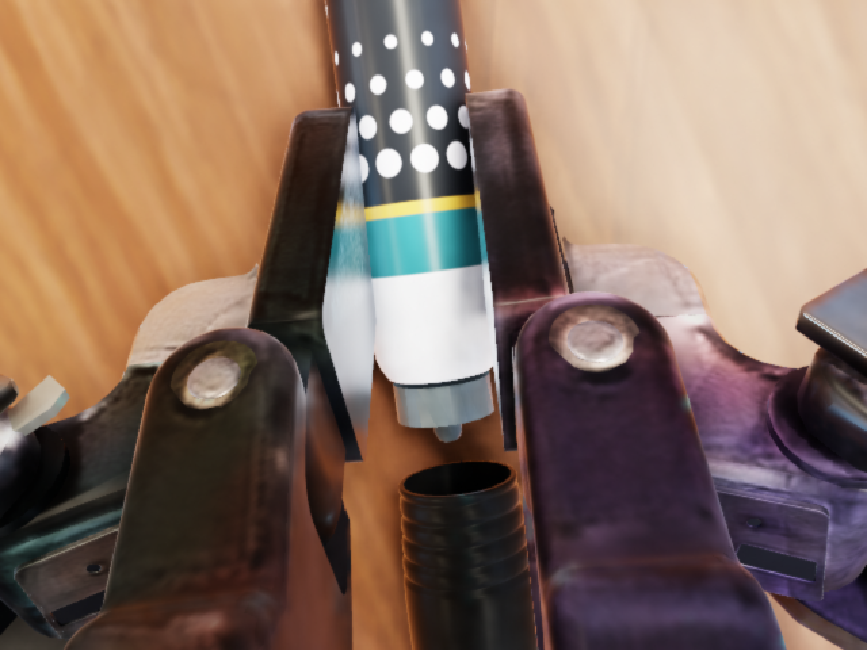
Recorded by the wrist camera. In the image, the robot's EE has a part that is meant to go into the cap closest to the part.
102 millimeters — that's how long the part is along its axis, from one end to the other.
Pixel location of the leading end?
(449, 442)
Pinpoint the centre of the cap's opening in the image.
(457, 477)
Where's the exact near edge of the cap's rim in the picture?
(459, 494)
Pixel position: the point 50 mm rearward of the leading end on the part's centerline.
(398, 54)
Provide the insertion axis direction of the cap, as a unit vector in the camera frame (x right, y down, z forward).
[0.12, 0.99, 0.10]
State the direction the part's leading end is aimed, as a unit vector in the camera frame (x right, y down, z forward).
[0.13, 0.99, 0.11]
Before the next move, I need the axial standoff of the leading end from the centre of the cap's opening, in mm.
4 mm
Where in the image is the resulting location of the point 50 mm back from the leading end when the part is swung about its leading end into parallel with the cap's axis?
(401, 54)
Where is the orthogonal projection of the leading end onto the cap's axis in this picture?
(453, 445)
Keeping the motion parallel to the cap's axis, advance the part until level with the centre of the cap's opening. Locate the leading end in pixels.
(453, 474)
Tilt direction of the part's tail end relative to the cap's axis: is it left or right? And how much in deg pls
0°
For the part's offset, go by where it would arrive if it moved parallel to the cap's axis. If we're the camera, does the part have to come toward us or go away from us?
toward us
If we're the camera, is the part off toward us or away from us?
away from us
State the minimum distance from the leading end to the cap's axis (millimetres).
2 mm
